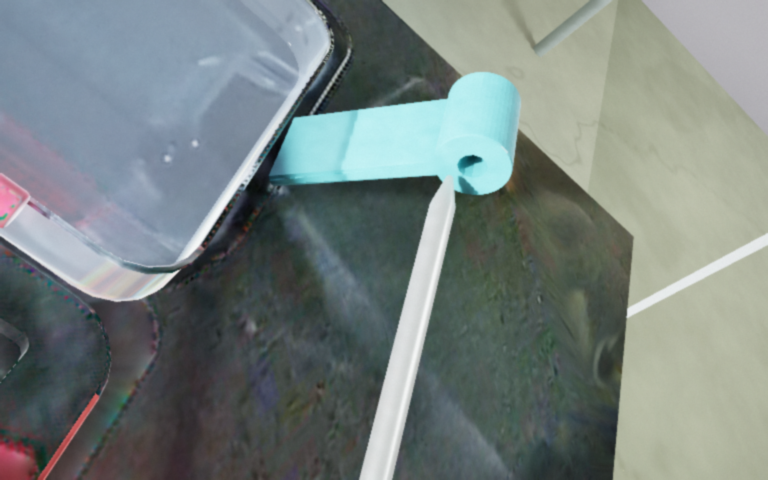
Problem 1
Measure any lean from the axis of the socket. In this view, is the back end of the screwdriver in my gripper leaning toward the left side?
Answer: Yes
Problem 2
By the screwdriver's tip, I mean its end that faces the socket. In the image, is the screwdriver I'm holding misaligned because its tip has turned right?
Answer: Yes
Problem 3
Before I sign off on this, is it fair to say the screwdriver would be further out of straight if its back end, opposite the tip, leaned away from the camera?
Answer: Yes
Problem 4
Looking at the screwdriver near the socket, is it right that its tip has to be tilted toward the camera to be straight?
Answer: No
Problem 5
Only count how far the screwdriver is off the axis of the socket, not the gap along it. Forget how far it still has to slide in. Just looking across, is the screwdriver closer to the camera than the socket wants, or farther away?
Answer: farther away
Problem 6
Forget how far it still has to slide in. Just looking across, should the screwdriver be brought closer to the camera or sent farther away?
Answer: closer
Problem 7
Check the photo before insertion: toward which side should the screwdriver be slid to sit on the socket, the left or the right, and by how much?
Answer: The right, 4 mm
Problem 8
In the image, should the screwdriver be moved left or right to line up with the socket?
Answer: Right
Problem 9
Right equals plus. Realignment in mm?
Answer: 4 mm
